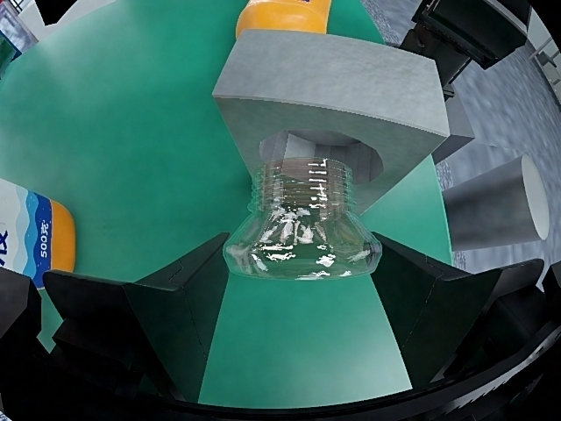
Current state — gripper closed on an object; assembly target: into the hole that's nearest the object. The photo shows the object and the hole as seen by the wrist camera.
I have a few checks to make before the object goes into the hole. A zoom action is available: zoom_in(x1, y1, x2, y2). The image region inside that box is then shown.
zoom_in(170, 100, 460, 390)
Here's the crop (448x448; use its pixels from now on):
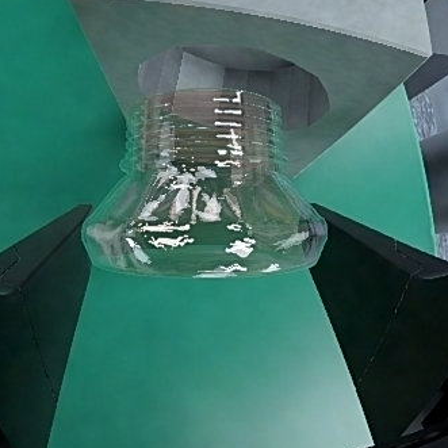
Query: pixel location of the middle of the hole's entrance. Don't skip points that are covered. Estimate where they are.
x=232, y=97
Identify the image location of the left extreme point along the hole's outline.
x=136, y=83
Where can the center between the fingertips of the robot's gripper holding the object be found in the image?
x=193, y=221
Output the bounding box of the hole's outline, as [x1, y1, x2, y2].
[137, 44, 328, 132]
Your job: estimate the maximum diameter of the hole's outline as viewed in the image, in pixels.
194 px
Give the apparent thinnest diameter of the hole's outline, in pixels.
84 px
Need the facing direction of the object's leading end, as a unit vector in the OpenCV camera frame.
[0.00, -0.99, 0.15]
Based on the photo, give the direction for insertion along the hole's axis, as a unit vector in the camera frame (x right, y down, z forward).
[0.19, -0.96, 0.21]
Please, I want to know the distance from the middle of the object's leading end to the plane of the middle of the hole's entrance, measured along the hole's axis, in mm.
6.0 mm
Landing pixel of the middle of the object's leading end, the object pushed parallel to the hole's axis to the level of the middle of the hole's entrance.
x=207, y=95
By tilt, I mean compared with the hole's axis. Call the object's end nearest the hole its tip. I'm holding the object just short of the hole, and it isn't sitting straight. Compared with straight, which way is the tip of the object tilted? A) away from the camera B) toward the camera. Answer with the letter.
B
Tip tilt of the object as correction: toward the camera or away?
As correction, the tip should be tilted 5° away from the camera.
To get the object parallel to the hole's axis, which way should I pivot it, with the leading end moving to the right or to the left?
right
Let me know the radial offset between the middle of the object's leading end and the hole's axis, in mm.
7.4 mm
